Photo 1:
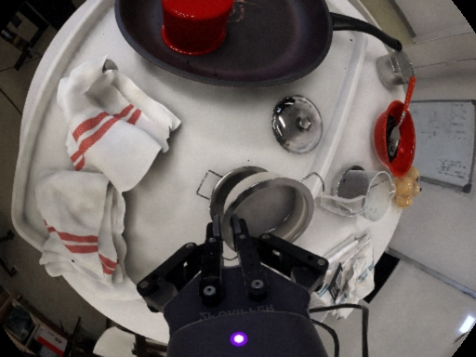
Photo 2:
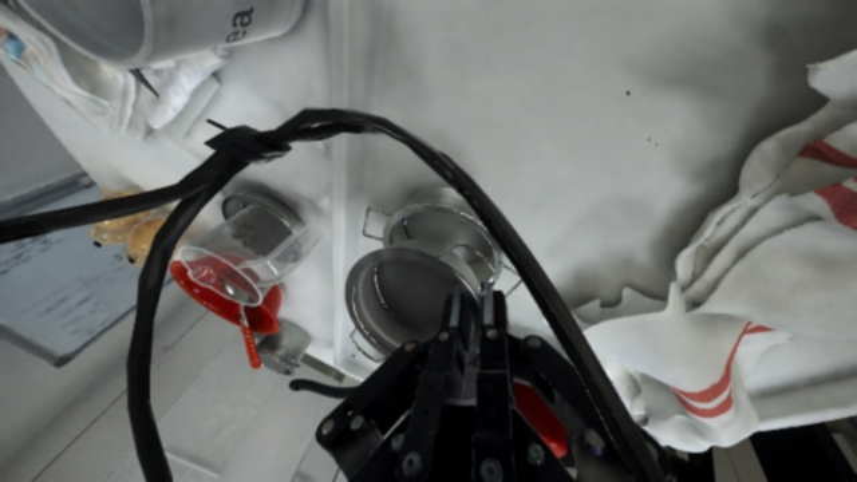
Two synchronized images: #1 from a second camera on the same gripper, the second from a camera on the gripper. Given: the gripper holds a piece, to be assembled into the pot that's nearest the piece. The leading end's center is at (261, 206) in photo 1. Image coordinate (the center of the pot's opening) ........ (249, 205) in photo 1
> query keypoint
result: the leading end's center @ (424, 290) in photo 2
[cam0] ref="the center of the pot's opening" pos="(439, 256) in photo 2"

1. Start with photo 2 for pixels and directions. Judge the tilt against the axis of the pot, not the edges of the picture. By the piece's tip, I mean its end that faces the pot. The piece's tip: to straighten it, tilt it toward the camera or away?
Toward, by 16°.
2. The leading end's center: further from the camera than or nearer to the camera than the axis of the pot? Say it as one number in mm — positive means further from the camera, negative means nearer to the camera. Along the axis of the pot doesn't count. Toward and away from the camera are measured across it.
+8.9
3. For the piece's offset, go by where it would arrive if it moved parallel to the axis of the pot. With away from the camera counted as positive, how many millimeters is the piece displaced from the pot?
8.9 mm
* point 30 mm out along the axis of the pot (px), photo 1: (257, 213)
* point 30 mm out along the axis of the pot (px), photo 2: (428, 285)
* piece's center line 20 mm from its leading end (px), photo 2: (415, 306)
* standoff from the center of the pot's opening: 28.8 mm
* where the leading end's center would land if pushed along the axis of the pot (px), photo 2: (435, 262)
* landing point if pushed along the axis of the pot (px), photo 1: (252, 199)
